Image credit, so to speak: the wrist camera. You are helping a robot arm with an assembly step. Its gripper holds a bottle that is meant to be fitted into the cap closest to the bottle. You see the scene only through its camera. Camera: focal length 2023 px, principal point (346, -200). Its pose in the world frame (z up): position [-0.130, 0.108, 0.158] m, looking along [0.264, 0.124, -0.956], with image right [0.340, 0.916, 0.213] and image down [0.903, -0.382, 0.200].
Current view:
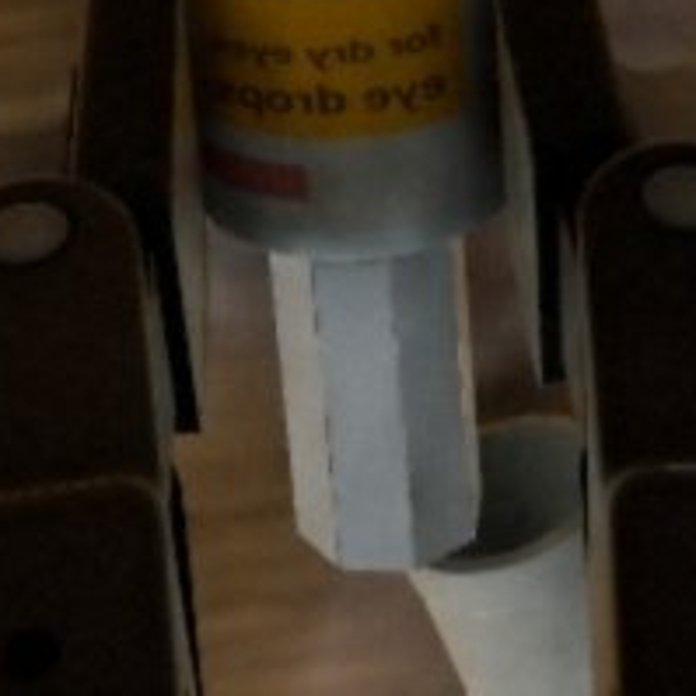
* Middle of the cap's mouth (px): (500, 488)
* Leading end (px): (390, 513)
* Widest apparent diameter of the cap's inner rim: 197 px
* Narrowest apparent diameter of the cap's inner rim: 117 px
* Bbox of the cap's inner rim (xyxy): [406, 424, 596, 558]
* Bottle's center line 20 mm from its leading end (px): (370, 290)
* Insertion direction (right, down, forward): [0.34, 0.90, 0.27]

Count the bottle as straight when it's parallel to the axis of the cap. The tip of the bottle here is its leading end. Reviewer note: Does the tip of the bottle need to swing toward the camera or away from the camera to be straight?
The tip needs to swing 3° toward the camera.

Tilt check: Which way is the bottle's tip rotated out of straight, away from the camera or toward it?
The tip is rotated 3° away from the camera.

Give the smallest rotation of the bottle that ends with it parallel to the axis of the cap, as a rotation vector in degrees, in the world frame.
[0, -4, 15]

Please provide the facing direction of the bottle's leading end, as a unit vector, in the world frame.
[0.96, -0.25, -0.07]

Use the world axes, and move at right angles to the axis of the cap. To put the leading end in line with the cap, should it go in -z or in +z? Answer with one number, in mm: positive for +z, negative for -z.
-3.2

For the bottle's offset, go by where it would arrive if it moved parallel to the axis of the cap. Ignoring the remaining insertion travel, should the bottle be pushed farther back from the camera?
Yes.

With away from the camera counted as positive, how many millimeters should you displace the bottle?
3.6 mm

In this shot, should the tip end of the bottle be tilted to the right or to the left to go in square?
It should be tilted to the right.

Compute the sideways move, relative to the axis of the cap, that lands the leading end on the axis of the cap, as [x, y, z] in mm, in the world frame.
[0.0, 9.1, -3.2]

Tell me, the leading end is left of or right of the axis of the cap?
Left

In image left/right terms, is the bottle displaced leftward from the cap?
Yes
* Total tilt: 15°
